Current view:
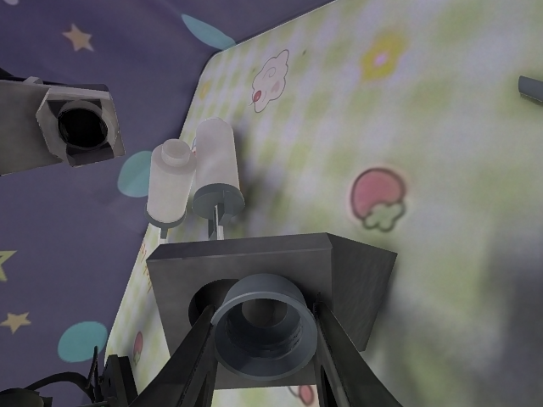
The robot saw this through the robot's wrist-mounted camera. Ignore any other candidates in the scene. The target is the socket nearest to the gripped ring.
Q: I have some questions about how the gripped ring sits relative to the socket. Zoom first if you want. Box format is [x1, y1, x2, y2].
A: [140, 147, 400, 407]
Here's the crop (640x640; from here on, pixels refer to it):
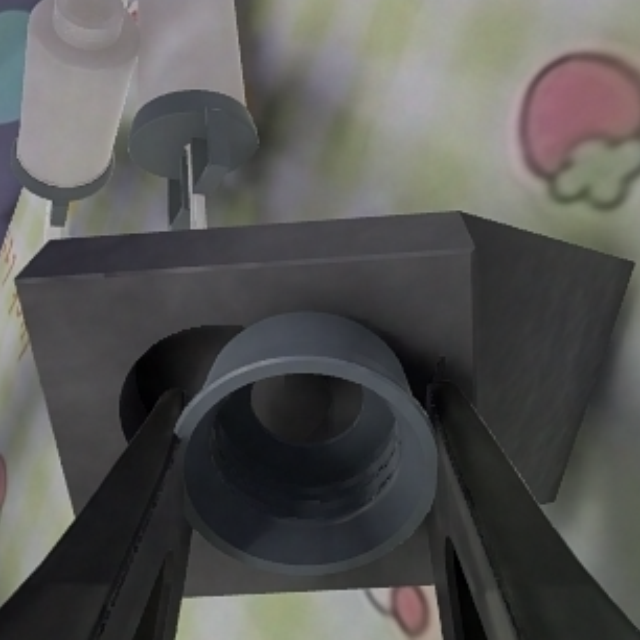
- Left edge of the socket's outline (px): [118, 404]
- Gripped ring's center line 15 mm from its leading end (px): [304, 472]
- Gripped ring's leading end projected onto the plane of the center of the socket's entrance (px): [307, 390]
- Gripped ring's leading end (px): [307, 396]
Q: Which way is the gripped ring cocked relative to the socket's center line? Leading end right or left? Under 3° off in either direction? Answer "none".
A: none
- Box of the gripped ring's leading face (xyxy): [206, 308, 407, 476]
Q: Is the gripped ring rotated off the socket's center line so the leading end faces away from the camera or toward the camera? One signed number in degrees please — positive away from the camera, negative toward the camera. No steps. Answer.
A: 0
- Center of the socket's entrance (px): [227, 417]
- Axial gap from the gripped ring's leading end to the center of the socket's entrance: 1.3 mm
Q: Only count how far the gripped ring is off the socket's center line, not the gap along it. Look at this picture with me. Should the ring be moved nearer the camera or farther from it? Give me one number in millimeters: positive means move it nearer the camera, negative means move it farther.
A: -7.0 mm
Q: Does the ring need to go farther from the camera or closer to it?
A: Farther from the camera, by 7.0 mm.
